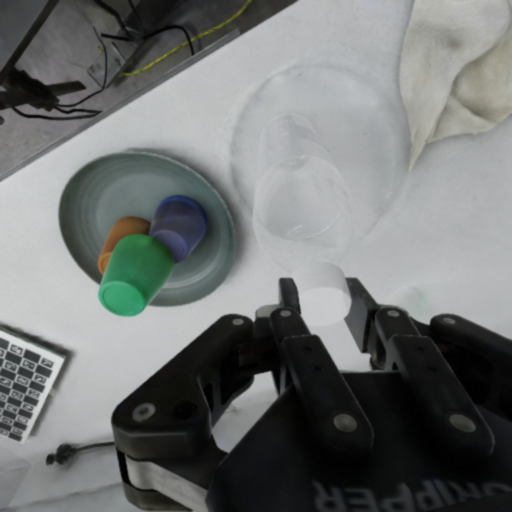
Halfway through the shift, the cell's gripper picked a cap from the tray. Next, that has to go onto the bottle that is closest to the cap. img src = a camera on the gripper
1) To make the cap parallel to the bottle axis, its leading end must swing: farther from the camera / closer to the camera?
farther
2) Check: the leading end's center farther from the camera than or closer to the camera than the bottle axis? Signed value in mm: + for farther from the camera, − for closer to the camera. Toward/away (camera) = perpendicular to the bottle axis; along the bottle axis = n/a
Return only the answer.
+1.7
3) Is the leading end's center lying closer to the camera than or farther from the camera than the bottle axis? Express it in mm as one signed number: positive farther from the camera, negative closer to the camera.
+1.7
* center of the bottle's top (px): (312,260)
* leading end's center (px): (316,282)
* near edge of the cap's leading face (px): (312,262)
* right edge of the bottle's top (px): (341,254)
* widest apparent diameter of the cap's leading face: 57 px
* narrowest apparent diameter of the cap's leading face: 39 px
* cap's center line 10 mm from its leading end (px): (319,296)
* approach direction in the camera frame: [0.03, -0.54, 0.84]
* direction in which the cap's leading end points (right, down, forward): [0.00, -0.65, 0.76]
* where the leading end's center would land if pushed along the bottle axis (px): (312,262)
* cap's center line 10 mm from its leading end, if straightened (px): (318,294)
